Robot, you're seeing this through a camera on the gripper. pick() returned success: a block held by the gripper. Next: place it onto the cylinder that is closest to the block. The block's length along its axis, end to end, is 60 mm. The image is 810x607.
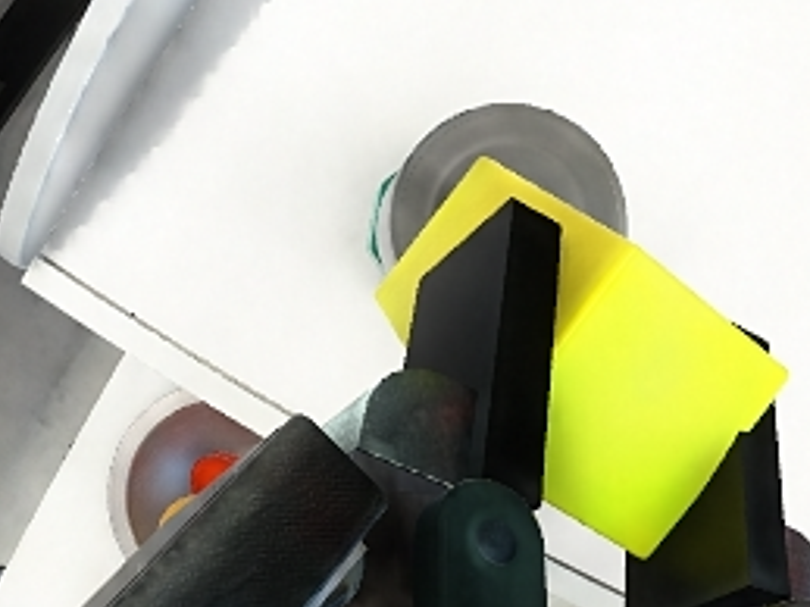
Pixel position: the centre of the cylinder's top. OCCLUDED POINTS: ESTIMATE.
[507, 227]

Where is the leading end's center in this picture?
[491, 273]

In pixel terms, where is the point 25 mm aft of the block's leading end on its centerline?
[540, 320]

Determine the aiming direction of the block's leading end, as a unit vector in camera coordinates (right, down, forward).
[-0.30, -0.18, 0.94]

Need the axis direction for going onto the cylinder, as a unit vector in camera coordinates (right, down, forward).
[-0.16, 0.08, 0.98]

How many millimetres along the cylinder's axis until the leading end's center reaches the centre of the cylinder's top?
Hard to tell from nearly end-on: about 0 to 17 mm. A look from the side would help.

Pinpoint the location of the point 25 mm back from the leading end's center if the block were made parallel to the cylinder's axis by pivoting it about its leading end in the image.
[517, 276]

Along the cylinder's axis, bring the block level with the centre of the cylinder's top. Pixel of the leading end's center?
[483, 272]

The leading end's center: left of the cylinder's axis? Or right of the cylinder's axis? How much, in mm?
4 mm left

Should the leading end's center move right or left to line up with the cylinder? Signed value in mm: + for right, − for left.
4

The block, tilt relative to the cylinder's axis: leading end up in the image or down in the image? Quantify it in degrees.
15° up

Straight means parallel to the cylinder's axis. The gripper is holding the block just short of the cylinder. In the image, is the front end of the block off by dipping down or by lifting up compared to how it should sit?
up

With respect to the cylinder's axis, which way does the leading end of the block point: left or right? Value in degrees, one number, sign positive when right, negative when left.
-8

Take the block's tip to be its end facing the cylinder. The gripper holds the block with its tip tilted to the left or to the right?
The tip is tilted to the left.

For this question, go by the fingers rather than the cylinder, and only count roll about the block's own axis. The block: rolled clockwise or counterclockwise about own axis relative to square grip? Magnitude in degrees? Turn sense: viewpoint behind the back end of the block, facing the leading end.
9° clockwise

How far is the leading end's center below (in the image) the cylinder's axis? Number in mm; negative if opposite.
8

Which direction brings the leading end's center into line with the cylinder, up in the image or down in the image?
up
